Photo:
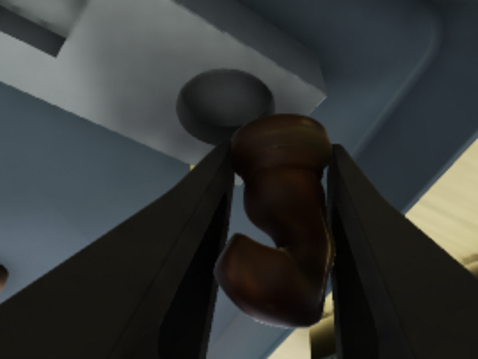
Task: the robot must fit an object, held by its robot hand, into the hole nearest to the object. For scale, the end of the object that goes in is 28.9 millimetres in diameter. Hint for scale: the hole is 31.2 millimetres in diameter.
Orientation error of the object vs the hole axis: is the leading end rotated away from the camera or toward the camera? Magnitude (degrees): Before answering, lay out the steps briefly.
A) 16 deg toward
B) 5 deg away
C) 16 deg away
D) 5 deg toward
Leading end at (279, 140)
30 mm back along its center line: (290, 247)
If it were straight, that would be at (289, 230)
The difference has a component of 21.9 px away from the camera
At about 2.62 px/mm, that's 21.9 / 2.62 = 8.4 mm
Its back end leans asin(8.4 / 30) = 16° that way, so its leading end points toward the camera
Final answer: A

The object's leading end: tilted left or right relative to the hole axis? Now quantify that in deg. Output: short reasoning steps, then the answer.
Leading end at (279, 140)
30 mm back along its center line: (290, 247)
If it were straight, that would be at (289, 230)
The difference has a component of 2.6 px right
At about 4.26 px/mm, that's 2.6 / 4.26 = 0.6 mm
Its back end leans asin(0.6 / 30) = 1° that way, so its leading end points left
Final answer: 1 deg left

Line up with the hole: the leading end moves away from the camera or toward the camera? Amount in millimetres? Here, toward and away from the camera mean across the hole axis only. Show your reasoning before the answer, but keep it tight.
Leading end at (279, 140), hole at (226, 110)
Gap along the axis ≈ 16.2 mm
Pushed straight in, it lands at (276, 106)
Its miss has a component of 2.4 px toward the camera
Scale that way ≈ 2.48 px/mm
Offset = 2.4 / 2.48 = 1.0 mm
Final answer: 1.0 mm away

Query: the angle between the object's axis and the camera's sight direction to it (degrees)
59

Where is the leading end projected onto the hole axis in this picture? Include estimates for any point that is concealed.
(224, 145)
